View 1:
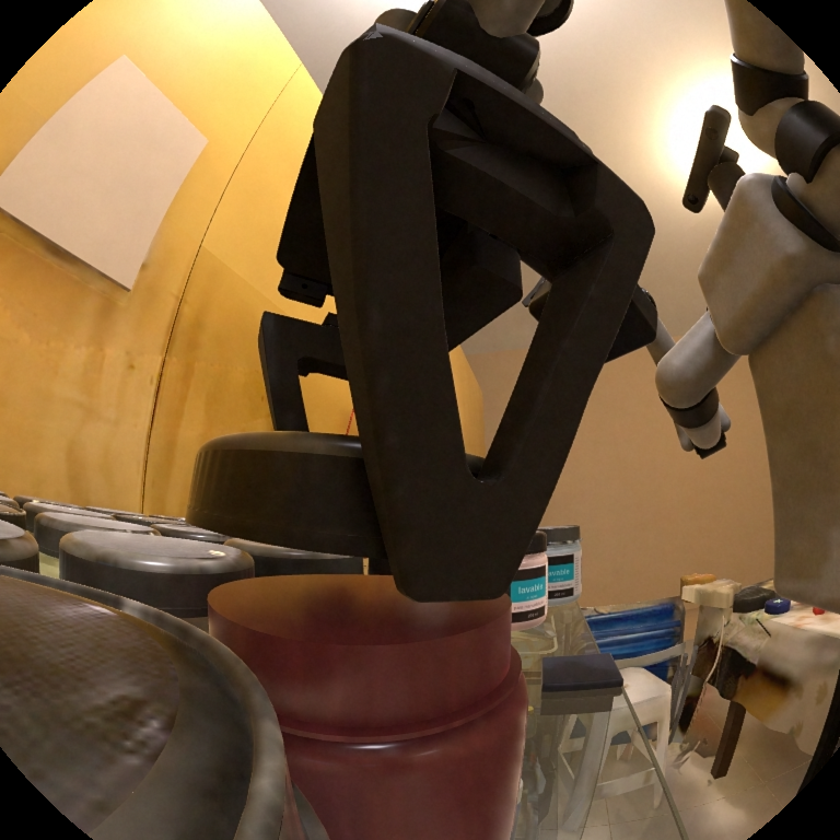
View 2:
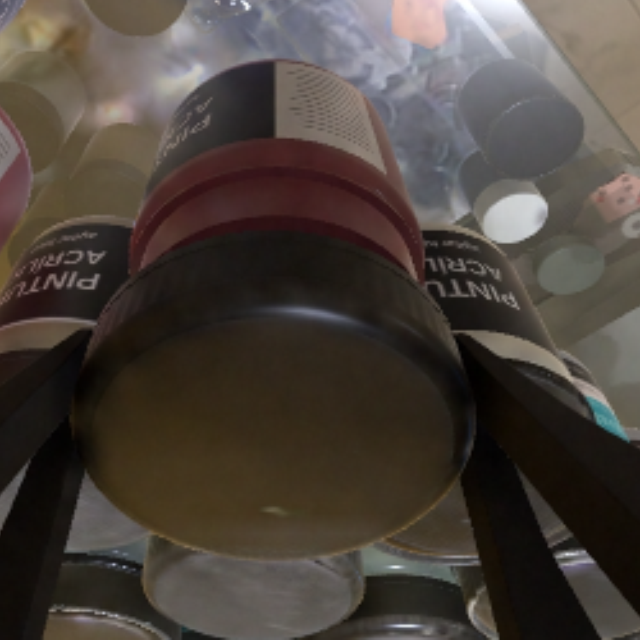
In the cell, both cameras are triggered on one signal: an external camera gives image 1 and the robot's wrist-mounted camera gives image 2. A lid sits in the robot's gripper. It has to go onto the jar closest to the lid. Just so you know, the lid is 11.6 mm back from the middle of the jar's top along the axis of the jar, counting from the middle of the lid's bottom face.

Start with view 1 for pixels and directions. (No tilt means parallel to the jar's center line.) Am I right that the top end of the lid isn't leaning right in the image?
No
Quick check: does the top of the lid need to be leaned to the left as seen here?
Yes.
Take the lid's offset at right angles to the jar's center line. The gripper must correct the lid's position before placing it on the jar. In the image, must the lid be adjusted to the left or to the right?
To the right
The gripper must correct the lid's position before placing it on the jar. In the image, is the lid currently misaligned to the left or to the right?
To the left
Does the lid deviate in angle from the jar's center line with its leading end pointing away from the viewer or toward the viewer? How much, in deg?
Toward, 1.0°
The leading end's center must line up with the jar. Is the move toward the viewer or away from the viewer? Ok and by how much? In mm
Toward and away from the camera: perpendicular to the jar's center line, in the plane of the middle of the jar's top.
Toward, 0.8 mm
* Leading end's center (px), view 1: [356, 542]
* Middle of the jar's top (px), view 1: [359, 596]
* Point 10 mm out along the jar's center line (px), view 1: [359, 549]
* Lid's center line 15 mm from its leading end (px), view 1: [362, 471]
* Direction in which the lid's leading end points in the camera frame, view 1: [-0.07, 0.95, -0.29]
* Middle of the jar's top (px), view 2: [276, 335]
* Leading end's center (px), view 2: [271, 383]
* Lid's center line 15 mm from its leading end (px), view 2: [271, 453]
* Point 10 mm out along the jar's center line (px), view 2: [276, 375]
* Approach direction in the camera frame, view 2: [0.02, -0.54, 0.84]
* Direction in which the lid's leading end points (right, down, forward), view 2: [0.02, -0.47, 0.88]
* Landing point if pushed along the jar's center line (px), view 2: [271, 336]
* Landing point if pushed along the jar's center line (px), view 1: [356, 595]
